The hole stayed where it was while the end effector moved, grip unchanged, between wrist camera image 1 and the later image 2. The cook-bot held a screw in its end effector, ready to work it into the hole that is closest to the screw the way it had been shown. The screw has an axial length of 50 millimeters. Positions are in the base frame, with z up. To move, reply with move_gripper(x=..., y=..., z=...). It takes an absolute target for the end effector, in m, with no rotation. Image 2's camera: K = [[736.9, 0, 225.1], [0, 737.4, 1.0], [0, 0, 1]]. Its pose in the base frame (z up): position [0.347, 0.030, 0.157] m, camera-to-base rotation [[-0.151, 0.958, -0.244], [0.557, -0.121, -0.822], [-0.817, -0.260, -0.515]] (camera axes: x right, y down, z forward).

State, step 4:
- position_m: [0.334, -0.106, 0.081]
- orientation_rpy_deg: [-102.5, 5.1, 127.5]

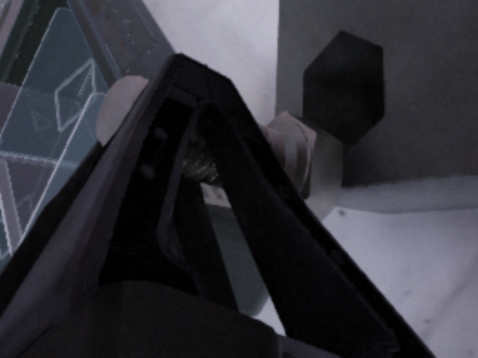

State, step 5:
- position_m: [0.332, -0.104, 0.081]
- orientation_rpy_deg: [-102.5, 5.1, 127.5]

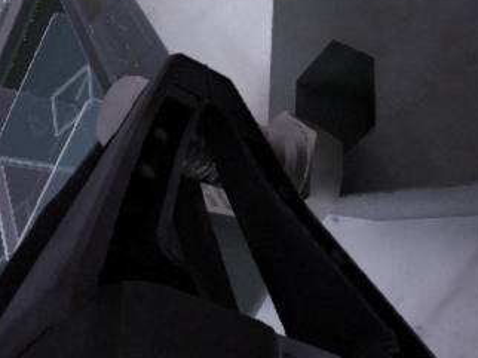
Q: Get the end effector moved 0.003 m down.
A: move_gripper(x=0.332, y=-0.104, z=0.078)
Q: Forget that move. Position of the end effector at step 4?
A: [0.334, -0.106, 0.081]
